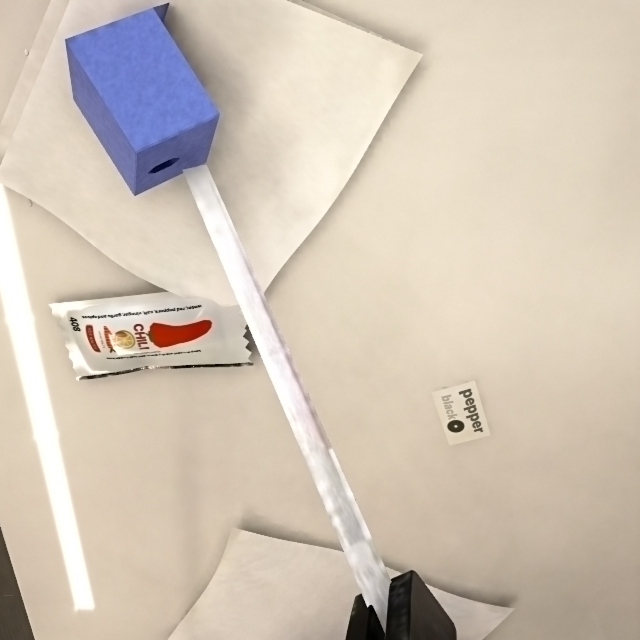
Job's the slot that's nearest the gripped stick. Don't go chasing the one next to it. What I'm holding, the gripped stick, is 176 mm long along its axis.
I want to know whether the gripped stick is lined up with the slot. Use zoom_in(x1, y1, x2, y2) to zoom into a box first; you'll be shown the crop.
zoom_in(110, 110, 240, 240)
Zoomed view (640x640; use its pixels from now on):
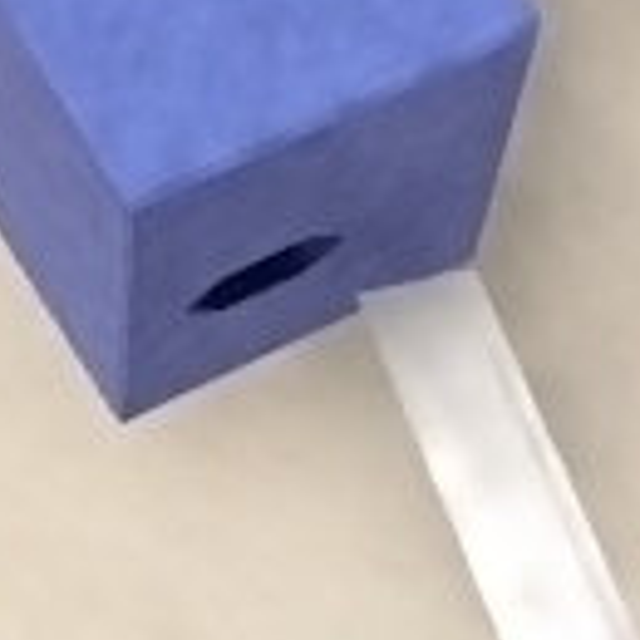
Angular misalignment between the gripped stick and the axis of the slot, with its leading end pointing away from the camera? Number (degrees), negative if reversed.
20.0
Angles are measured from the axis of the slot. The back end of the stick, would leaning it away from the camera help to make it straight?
Yes
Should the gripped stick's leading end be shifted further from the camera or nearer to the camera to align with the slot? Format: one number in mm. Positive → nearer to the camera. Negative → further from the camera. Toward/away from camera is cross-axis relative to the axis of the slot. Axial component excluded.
0
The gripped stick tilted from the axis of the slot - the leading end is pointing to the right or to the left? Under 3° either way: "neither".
Right
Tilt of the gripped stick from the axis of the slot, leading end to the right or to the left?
Right
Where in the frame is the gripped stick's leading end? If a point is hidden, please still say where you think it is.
x=416, y=282
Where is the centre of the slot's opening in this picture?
x=266, y=273
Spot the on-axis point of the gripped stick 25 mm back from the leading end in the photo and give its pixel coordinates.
x=539, y=567
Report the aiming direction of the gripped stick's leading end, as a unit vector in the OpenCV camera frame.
[-0.40, -0.84, 0.36]
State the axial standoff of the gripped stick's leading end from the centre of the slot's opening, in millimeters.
6 mm
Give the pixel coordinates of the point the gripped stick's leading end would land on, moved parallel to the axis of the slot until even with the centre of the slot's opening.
x=371, y=212
